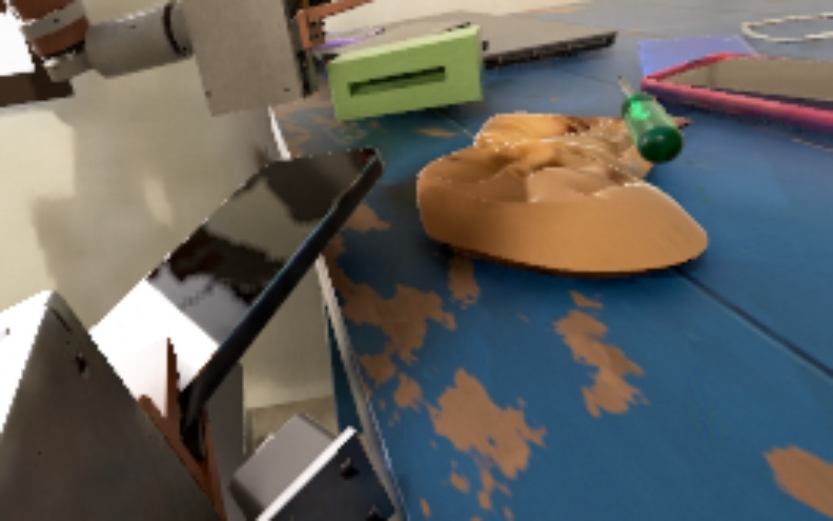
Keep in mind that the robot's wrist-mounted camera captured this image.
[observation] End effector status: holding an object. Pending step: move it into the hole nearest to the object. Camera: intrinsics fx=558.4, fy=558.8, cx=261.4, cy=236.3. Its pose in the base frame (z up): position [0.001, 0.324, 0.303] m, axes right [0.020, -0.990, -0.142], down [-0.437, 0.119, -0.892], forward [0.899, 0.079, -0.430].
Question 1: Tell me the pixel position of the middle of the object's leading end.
x=325, y=162

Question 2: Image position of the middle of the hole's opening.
x=395, y=82

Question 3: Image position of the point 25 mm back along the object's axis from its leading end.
x=300, y=188

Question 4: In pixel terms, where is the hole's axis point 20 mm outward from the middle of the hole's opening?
x=389, y=88

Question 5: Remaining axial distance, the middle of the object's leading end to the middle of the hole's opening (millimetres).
Hard to tell from this far: roughly 156 to 202 mm. A closer look would help.

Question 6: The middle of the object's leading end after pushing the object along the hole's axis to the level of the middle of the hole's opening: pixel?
x=395, y=82

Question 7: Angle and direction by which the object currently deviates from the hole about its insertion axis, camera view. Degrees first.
5.7° counterclockwise

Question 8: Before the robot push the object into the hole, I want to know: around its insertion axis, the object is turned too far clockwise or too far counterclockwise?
Too far counterclockwise

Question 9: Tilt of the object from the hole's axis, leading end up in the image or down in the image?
up

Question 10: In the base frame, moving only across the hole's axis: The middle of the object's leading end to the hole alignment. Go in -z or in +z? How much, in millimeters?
Hard to tell from this view: probably between 7.0 mm -z and 3.0 mm +z. I'd look again from closer, or from another side.

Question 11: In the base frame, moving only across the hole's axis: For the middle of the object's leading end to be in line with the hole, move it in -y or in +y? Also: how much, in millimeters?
Can't tell exactly from this view: somewhere between 9.0 mm -y and 2.0 mm +y. A closer look or another angle would help.

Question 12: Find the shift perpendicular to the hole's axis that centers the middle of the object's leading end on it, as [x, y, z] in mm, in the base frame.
[0.1, 0.1, 0.3]

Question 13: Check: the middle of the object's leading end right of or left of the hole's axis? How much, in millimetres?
Can't tell exactly from this view: somewhere between 9.0 mm left and 2.0 mm right. A closer look or another angle would help.

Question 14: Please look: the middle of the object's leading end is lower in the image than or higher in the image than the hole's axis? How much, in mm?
Unclear from this view: somewhere between 7.0 mm higher and 3.0 mm lower. A closer look or another angle would help.

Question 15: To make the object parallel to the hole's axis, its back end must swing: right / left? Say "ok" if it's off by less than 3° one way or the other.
right

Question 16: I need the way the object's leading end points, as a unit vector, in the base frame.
[0.81, -0.55, 0.19]
